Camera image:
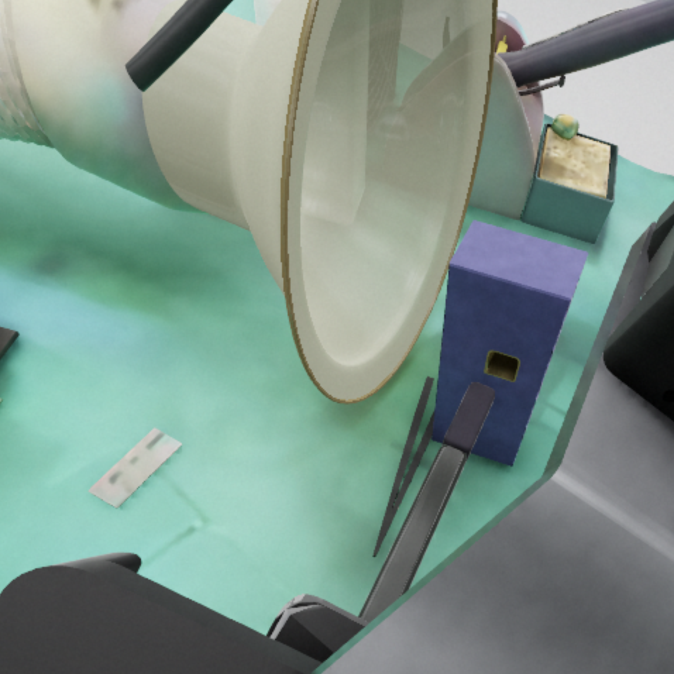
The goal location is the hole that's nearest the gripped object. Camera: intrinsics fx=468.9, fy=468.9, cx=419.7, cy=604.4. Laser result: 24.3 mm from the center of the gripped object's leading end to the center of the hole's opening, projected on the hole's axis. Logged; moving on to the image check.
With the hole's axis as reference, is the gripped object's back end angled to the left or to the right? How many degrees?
left, 0.9 deg
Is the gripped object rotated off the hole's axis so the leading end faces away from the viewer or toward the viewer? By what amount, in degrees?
away, 0.6 deg
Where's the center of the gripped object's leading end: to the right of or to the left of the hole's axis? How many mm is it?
left, 3.5 mm
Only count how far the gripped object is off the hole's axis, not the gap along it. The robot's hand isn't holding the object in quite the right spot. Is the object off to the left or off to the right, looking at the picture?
It's off to the left.
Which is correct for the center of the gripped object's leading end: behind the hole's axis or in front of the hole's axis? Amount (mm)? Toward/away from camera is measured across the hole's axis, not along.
in front, 3.8 mm
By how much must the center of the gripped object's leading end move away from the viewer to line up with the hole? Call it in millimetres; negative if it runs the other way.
+3.8
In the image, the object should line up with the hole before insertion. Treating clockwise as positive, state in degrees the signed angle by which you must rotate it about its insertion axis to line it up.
-6.8°
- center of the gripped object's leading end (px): (482, 391)
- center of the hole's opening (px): (501, 366)
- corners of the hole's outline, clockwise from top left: (489, 350), (519, 359), (513, 380), (485, 372)
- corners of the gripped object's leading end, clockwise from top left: (473, 378), (497, 388), (490, 405), (467, 395)
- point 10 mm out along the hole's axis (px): (495, 380)
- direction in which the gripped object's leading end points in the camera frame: [0.37, -0.85, 0.38]
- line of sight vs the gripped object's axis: 42.5 deg
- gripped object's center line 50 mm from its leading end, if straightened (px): (445, 475)
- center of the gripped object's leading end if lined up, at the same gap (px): (486, 401)
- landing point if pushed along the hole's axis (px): (498, 356)
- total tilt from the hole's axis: 1.1 deg
